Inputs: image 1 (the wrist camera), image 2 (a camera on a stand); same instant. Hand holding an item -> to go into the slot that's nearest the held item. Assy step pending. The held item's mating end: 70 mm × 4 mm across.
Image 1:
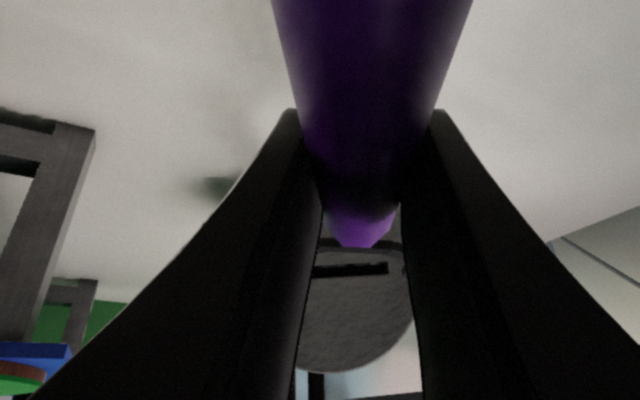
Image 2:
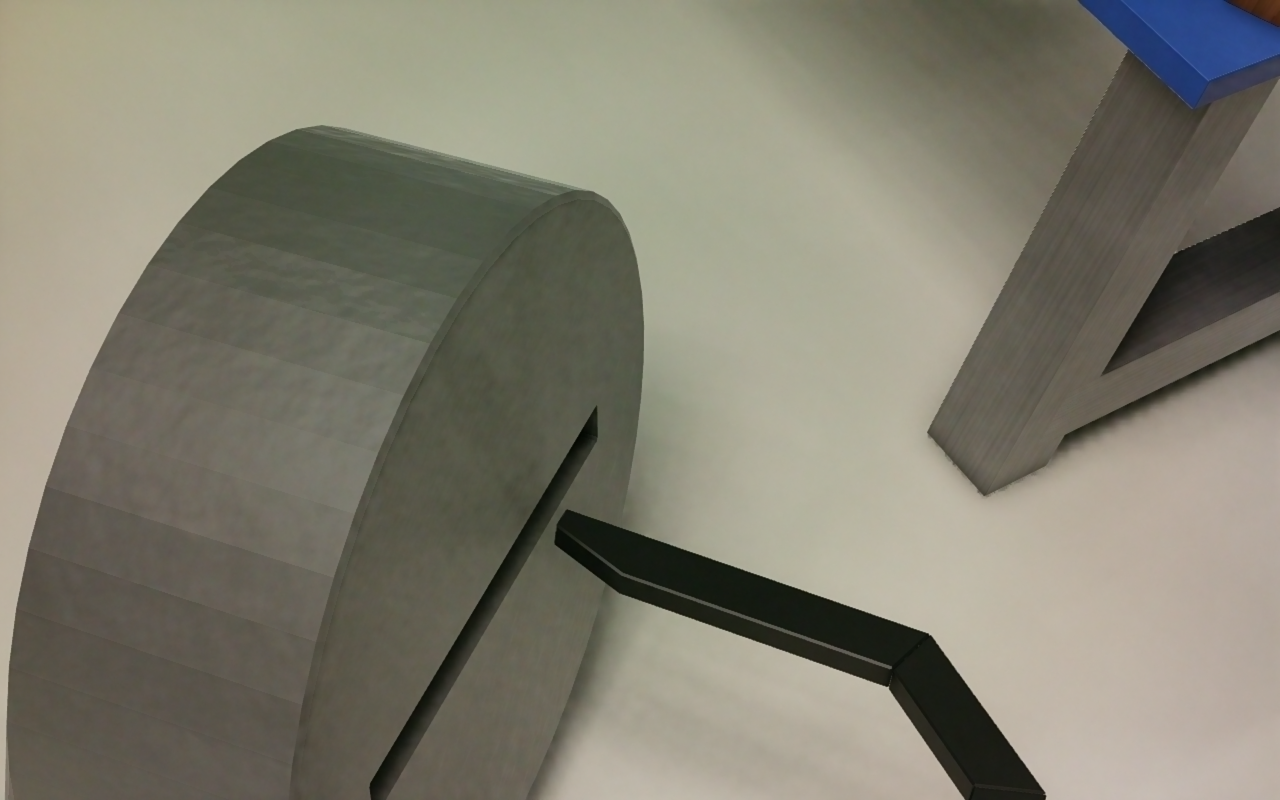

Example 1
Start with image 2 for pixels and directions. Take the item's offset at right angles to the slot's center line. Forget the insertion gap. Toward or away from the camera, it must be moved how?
Away from the camera
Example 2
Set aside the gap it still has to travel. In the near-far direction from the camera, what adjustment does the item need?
Move it farther from the camera.
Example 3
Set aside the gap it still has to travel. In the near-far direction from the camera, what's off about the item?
It's too near the camera.
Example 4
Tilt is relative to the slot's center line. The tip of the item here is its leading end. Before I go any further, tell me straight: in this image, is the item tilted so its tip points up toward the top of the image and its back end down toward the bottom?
Yes
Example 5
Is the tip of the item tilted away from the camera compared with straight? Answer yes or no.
no
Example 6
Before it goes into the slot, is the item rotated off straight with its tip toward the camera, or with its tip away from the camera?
It's rotated with its tip toward the camera.
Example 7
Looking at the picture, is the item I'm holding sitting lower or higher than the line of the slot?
lower
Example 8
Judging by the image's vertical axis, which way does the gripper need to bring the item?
Up
